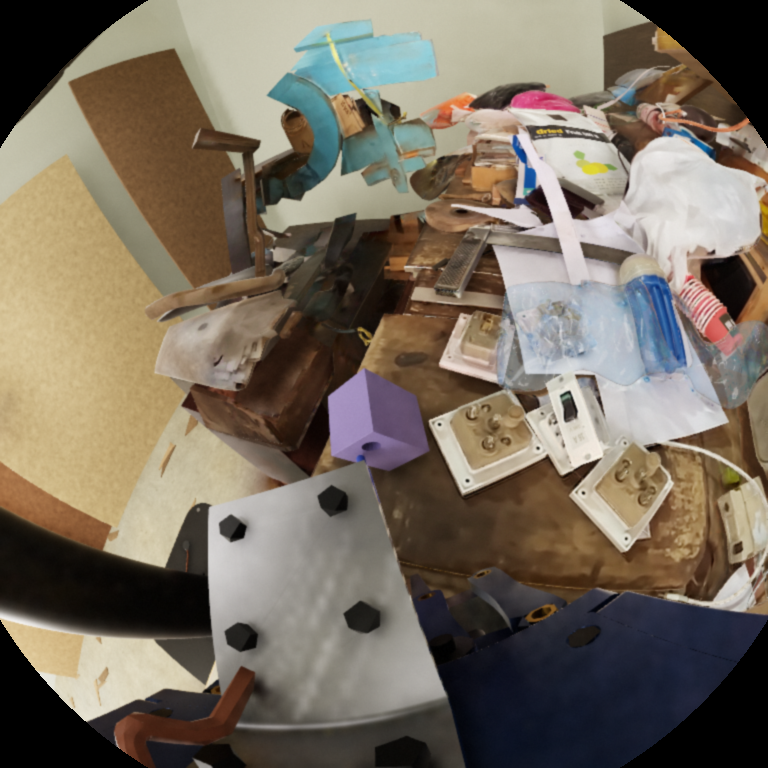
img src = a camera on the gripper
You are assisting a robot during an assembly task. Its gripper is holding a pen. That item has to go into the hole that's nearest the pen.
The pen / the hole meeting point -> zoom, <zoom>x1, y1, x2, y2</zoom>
<zoom>310, 390, 410, 490</zoom>
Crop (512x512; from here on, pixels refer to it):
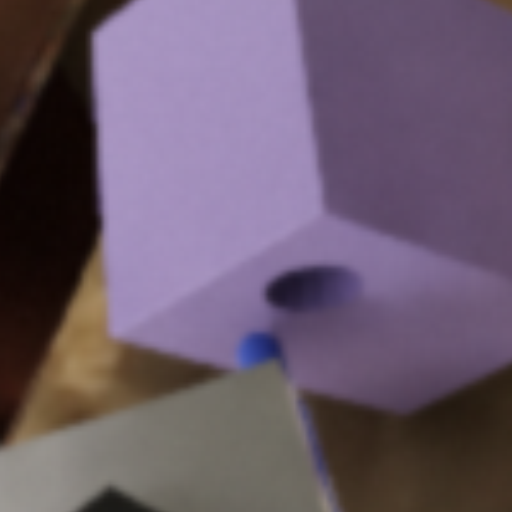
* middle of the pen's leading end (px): (256, 342)
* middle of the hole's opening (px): (314, 289)
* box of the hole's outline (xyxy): [263, 265, 364, 311]
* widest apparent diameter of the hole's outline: 101 px
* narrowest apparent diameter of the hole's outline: 44 px
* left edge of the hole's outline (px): (263, 295)
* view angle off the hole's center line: 64°
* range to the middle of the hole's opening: 19.8 cm
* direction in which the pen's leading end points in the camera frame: [-0.27, -0.62, 0.74]
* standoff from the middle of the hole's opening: 2 mm
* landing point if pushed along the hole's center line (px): (255, 330)
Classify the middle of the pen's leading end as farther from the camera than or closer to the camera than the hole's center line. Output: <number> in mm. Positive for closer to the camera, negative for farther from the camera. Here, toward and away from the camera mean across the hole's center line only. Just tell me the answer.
-10
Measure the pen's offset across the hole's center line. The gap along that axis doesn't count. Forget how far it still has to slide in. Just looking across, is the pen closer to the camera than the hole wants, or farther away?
farther away
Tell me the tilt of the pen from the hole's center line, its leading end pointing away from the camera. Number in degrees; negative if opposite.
12
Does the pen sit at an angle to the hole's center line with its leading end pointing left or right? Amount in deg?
7° left
